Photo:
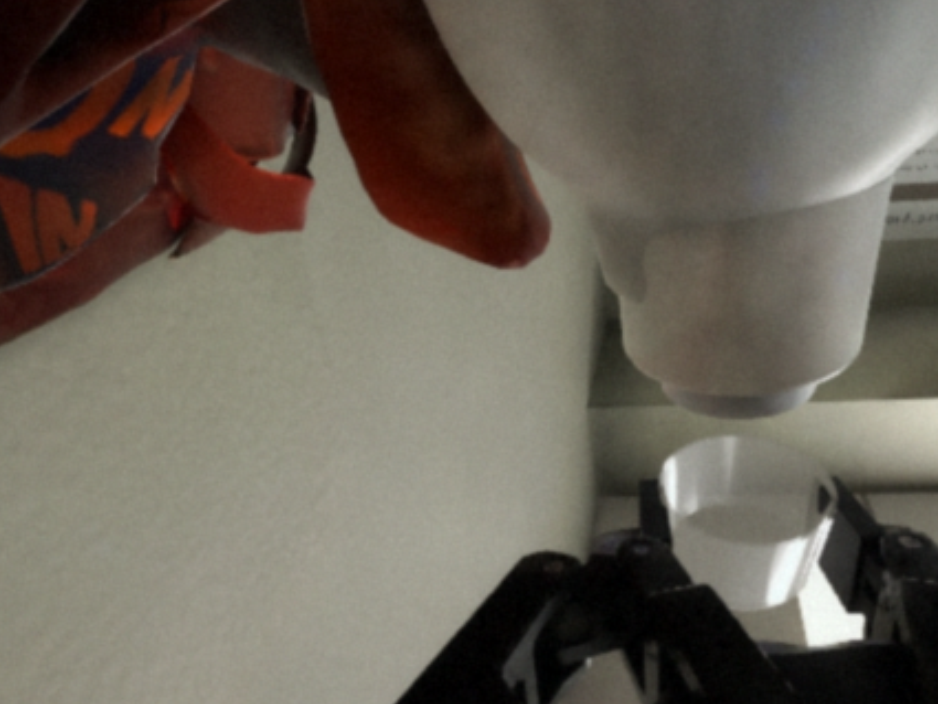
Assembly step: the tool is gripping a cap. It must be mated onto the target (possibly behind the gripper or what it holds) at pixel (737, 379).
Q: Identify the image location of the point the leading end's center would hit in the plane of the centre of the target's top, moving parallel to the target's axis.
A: (751, 415)
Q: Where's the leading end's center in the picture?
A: (746, 483)
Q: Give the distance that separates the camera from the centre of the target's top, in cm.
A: 16.2 cm
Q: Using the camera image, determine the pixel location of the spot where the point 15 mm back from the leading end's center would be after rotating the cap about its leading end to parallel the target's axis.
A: (743, 526)
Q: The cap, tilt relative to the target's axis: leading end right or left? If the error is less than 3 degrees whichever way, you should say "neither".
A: Right
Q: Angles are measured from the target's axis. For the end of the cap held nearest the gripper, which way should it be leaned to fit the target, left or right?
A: right
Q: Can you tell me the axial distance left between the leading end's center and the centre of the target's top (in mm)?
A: 20.6
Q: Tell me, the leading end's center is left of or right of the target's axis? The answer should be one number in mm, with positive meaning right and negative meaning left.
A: +3.9
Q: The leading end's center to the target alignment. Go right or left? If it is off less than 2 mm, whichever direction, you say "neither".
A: Left
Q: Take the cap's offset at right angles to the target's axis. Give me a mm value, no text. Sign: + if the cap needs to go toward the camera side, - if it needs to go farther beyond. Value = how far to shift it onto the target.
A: -17.9
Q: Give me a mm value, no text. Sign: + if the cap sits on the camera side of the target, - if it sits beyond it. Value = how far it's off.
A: 17.9
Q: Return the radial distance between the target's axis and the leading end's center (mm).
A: 18.3
